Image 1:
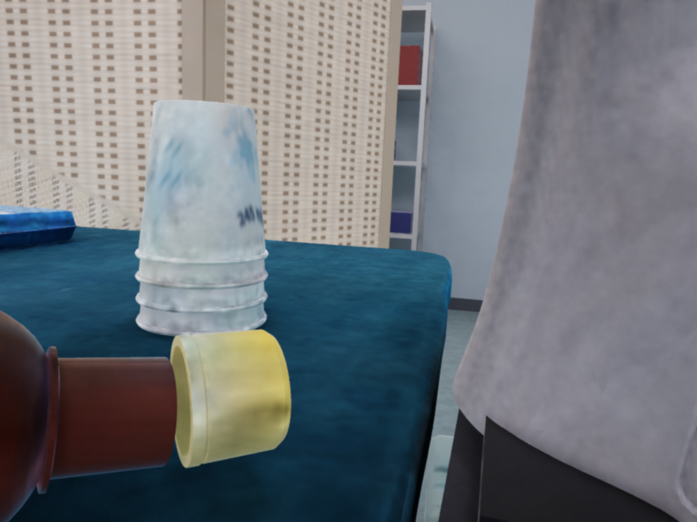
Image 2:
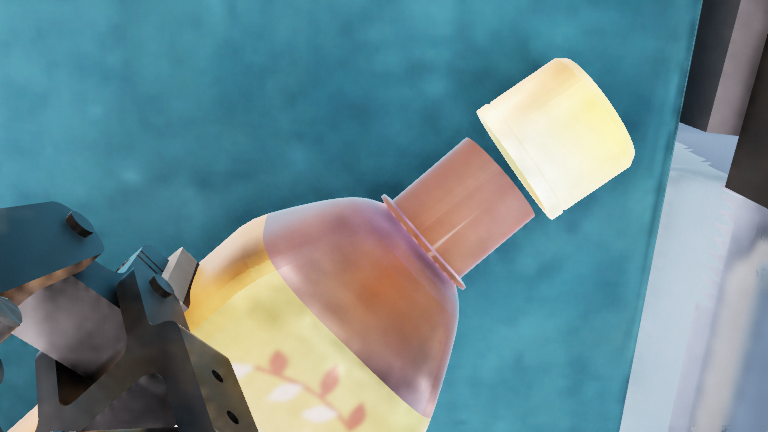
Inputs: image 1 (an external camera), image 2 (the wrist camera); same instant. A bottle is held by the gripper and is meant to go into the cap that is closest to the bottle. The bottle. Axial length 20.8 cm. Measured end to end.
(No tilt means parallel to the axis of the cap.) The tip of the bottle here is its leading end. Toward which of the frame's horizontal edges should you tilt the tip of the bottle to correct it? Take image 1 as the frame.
Toward the top edge

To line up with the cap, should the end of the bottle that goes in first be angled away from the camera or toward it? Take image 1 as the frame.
toward

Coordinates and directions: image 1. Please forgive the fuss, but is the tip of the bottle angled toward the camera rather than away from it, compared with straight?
No

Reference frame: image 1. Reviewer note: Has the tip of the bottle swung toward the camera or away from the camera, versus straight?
The tip has swung 7° away from the camera.

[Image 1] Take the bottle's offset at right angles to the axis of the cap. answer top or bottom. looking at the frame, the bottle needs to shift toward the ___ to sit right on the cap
top

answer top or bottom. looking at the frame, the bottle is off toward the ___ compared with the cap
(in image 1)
bottom

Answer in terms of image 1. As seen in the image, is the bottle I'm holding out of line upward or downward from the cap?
downward
